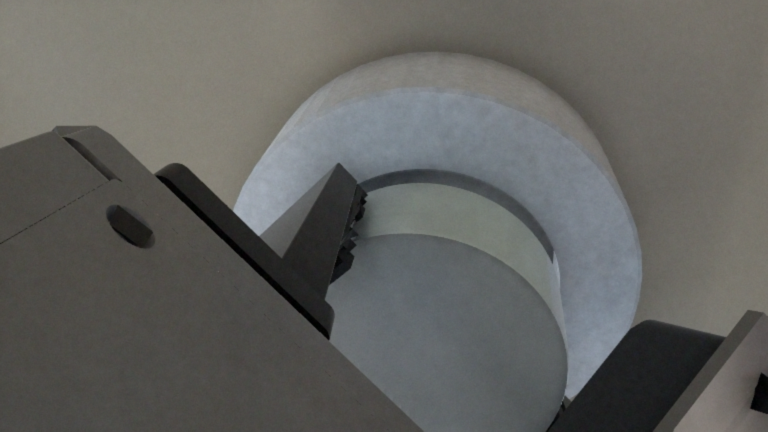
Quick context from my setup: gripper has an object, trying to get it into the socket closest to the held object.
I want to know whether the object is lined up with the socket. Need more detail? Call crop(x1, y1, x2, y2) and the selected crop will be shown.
crop(220, 12, 640, 432)
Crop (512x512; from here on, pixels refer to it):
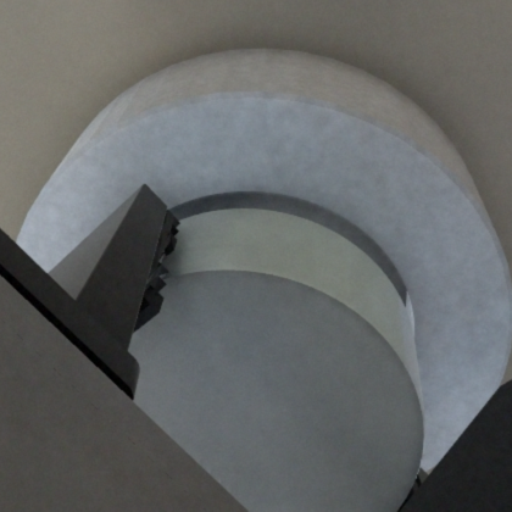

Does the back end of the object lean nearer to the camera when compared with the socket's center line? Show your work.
If it were straight, the object would be seen about 36° from end-on
It's seen about 32° from end-on
Its back end leans 36 - 32 = 4° nearer to the camera, so its leading end points further from the camera
Final answer: Yes

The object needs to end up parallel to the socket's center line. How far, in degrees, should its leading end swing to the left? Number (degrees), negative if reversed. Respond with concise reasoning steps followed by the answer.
Leading end at (249, 357)
20 mm back along its center line: (239, 412)
If it were straight, that would be at (242, 418)
The difference has a component of 3.7 px to the left
At about 5.19 px/mm, that's 3.7 / 5.19 = 0.7 mm
Its back end leans asin(0.7 / 20) = 2° that way, so its leading end points to the right
Final answer: 2
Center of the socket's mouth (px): (251, 336)
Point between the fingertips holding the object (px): (242, 381)
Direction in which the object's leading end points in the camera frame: [0.15, -0.40, 0.90]
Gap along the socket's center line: 8.2 mm
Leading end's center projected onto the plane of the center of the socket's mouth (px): (252, 336)
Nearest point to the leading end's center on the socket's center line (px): (249, 357)
